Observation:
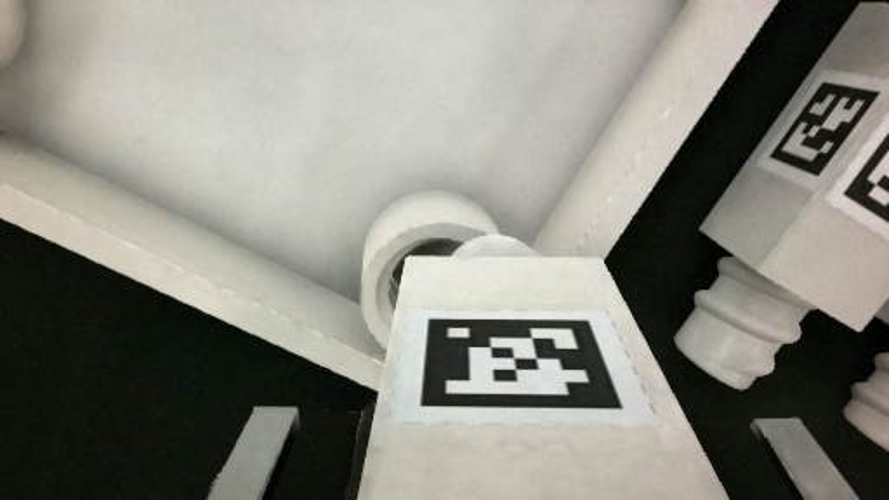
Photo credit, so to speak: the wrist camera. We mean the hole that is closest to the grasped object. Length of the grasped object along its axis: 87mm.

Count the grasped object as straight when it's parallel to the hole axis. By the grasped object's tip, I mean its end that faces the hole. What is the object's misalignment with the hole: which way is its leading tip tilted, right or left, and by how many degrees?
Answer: Right, 5.6 degrees
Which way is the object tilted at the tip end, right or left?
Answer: Right
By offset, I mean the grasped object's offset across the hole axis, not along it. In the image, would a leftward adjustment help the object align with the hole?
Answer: Yes
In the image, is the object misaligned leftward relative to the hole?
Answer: No
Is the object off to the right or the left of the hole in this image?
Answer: The right
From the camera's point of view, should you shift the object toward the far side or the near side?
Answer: The far side
